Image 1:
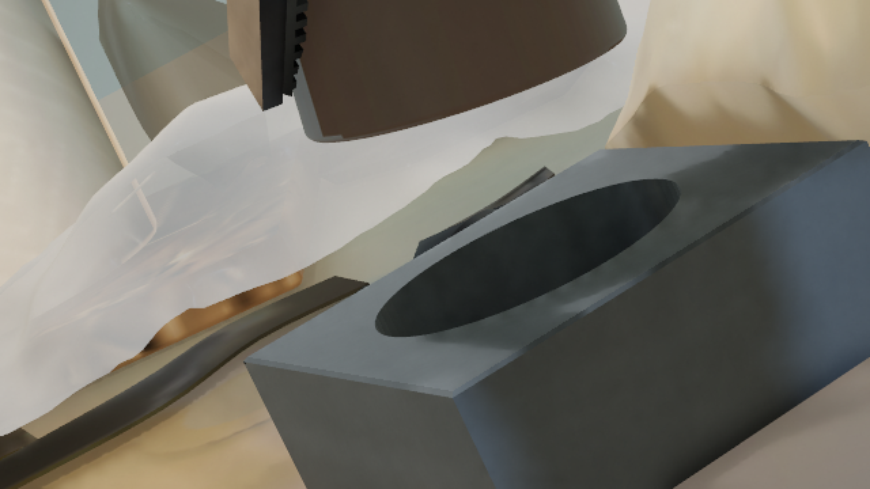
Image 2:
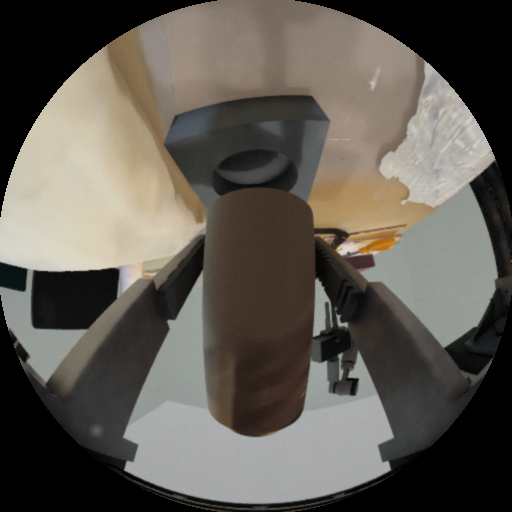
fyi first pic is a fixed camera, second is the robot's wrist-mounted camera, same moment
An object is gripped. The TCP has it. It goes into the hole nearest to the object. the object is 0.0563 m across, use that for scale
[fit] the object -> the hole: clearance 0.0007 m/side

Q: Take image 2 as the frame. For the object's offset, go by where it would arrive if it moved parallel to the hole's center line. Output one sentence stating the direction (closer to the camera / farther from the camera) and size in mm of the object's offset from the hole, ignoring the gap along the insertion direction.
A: The object is 8.7 mm closer to the camera.

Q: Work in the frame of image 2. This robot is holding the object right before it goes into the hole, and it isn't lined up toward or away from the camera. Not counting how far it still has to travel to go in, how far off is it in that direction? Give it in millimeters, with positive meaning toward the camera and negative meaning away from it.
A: +8.7 mm

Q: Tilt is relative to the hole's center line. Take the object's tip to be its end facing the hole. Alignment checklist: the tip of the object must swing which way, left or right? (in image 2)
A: left

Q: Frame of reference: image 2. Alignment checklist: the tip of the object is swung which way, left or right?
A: right
